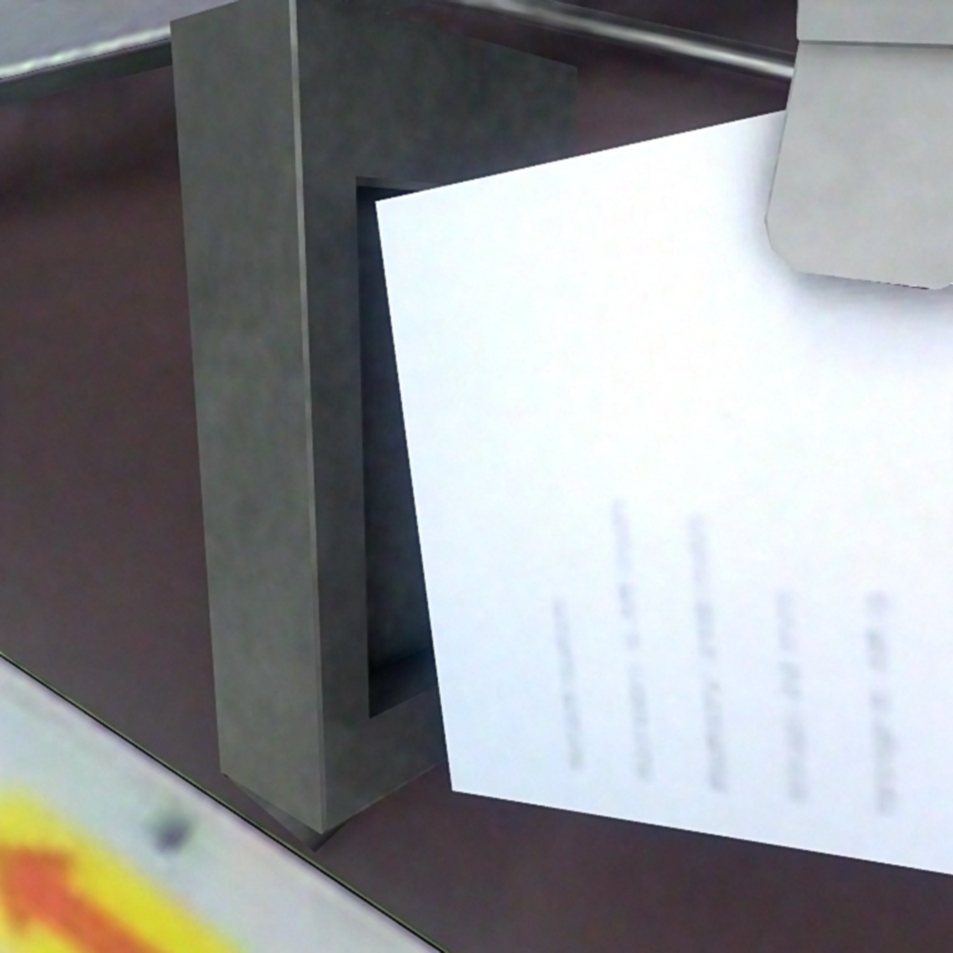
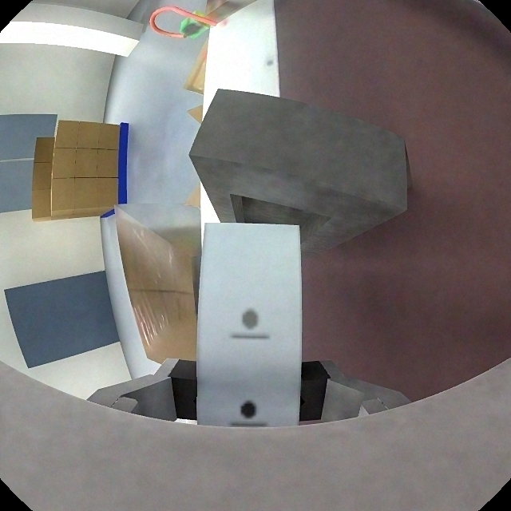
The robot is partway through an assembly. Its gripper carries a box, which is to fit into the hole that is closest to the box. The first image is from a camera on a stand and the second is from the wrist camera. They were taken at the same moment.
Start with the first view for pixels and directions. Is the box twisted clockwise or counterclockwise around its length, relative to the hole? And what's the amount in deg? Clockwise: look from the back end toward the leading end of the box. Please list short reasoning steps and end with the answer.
Across its leading end, its midline runs from (445, 210) to (508, 737)
Matched to the hole, that would run from (445, 210) to (508, 737)
So it's rolled about 0°
=> 0°
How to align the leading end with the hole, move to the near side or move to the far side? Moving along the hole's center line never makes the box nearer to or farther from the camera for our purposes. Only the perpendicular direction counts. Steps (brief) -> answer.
The first view: leading end at (478, 485), hole at (446, 448)
The second view: leading end at (250, 254), hole at (271, 231)
Let g be the gap along the axis, d the offset away from the first view's camera, and s the offset downward in the first view
s ≈ 4.7 mm
In the first view it looks 5.5 mm out along the axis: 0.75 g + 0.66 d - 0.01 s = 5.5
In the second view it looks -8.0 mm across the axis (right is positive): 0.95 d - 0.32 s = -8.0
Solving: g = 13.4 mm, d = -6.8 mm
=> far side
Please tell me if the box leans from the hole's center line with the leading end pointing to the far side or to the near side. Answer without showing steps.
near side
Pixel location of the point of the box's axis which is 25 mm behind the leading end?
(640, 480)
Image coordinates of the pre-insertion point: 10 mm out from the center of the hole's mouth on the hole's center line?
(494, 457)
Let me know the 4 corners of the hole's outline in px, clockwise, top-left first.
(355, 176), (519, 191), (512, 647), (369, 719)
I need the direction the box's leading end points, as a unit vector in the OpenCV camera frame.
[-0.87, 0.03, 0.50]
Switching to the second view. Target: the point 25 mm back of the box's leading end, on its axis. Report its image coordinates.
(249, 303)
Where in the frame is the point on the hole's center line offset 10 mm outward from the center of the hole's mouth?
(267, 250)
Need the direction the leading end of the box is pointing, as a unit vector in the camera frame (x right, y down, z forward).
[0.02, -0.96, 0.28]
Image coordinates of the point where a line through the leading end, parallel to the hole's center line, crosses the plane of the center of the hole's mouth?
(256, 229)
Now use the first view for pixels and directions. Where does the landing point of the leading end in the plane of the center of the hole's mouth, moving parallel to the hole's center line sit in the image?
(412, 471)
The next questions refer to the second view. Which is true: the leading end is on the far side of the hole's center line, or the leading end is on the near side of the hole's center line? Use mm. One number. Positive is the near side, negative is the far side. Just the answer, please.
-2.5
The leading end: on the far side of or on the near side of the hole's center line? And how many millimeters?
2.5 mm to the far side
